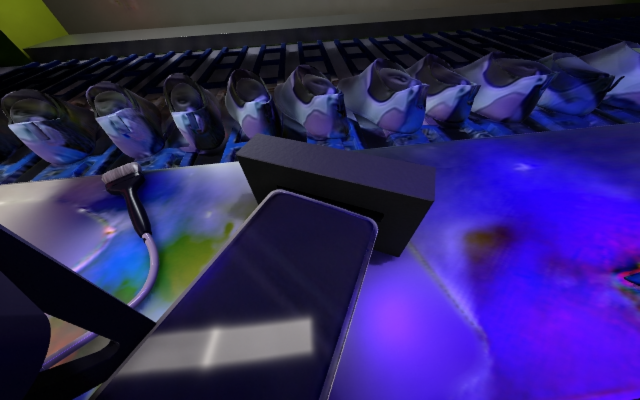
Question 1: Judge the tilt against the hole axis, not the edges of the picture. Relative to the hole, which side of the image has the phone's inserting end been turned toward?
Right
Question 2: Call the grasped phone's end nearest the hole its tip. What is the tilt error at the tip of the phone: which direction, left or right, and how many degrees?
Right, 3.9°
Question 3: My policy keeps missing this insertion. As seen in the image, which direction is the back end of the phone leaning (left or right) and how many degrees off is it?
Left, 3.9 degrees
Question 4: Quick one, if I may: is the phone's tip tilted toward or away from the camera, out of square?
Away
